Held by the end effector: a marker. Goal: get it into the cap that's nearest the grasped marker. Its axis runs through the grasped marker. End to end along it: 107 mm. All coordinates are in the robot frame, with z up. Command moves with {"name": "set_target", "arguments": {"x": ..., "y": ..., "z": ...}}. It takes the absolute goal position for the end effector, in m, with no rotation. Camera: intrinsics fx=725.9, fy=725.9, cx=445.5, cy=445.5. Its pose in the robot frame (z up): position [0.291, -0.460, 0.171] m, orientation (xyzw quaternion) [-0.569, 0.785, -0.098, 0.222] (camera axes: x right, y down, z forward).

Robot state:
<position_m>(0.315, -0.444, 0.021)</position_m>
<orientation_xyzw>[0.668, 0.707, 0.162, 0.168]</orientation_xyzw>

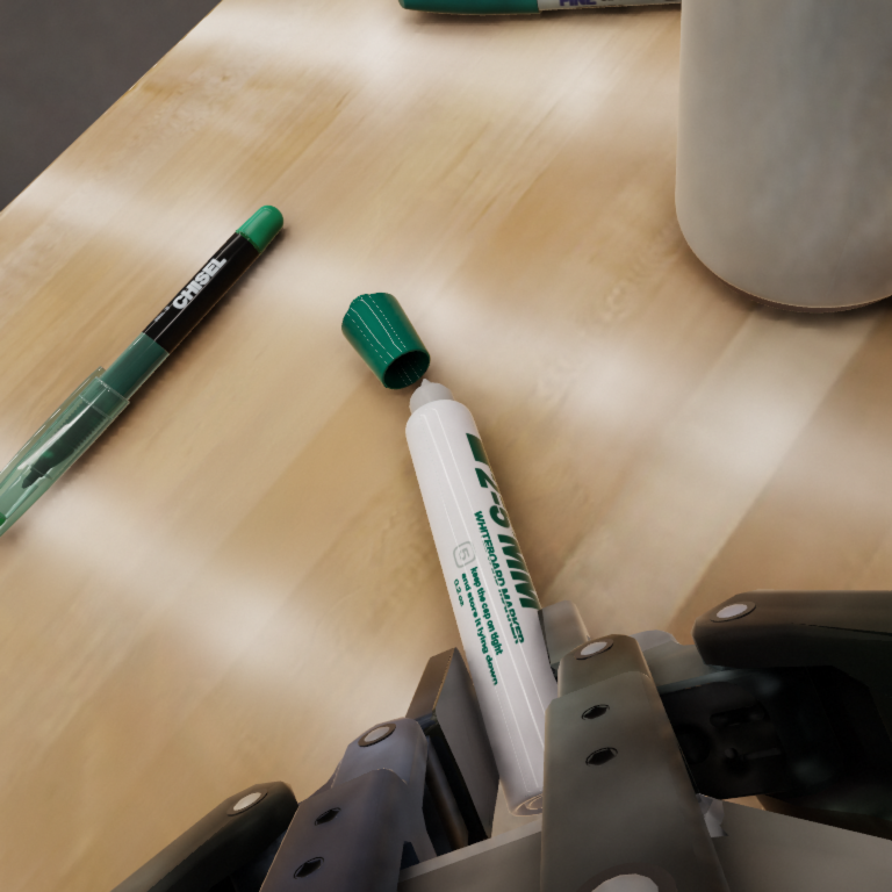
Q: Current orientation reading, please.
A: [0.668, 0.707, 0.162, 0.168]
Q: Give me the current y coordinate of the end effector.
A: -0.444
